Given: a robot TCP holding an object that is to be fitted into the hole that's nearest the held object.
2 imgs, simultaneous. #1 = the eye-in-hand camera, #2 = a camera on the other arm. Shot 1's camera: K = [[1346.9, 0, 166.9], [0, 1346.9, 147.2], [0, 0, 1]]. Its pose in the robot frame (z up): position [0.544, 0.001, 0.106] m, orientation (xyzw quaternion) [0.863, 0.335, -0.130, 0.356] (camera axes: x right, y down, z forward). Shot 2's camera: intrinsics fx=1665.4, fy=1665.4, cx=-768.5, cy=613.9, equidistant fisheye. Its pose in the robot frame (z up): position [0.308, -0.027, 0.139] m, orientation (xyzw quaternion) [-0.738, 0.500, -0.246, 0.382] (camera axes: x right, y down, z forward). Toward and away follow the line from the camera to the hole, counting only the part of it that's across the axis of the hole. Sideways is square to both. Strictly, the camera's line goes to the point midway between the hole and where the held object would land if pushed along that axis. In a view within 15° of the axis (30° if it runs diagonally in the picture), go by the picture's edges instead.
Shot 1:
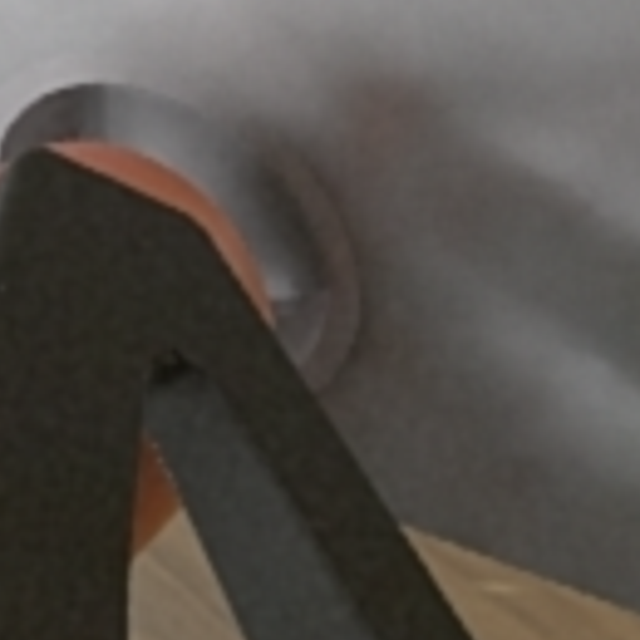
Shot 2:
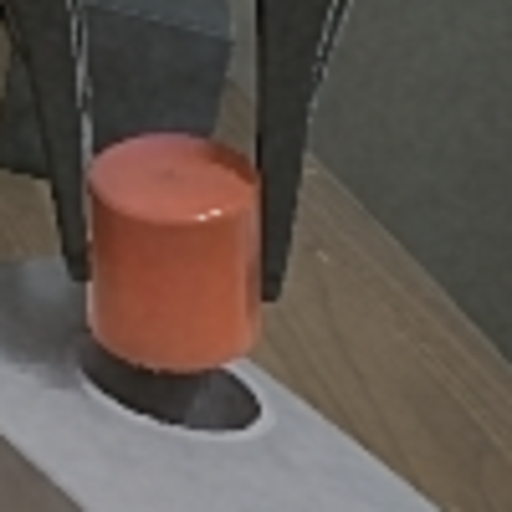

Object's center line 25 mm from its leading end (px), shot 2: (174, 174)
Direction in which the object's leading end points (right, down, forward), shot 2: [0.31, 0.74, 0.60]
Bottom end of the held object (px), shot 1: (105, 316)
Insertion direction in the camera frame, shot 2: [0.02, 0.81, 0.59]
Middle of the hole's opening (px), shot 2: (170, 382)
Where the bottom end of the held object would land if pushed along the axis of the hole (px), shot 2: (159, 378)
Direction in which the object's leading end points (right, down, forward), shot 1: [0.44, -0.26, 0.86]
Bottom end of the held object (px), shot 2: (174, 320)
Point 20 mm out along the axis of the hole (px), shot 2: (201, 264)
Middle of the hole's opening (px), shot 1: (152, 246)
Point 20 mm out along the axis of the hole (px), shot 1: (18, 411)

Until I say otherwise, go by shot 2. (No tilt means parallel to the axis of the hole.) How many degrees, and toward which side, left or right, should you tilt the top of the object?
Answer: 12.1 degrees, right

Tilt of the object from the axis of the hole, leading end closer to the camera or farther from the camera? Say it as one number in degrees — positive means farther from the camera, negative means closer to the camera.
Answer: 12.5

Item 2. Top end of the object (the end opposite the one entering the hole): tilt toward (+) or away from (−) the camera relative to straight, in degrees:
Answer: 12.5°
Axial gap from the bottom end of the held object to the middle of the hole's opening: 10 mm
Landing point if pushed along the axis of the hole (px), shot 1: (167, 239)
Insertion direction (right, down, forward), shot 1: [0.46, -0.53, 0.71]

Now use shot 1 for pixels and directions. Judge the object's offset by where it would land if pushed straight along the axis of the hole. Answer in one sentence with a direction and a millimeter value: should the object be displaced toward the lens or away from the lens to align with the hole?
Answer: It should be displaced 2 mm away from the lens.

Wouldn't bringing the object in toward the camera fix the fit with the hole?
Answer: No

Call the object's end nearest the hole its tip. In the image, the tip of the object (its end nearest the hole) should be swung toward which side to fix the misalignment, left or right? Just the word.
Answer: left

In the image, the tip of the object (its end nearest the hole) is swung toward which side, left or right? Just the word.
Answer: right
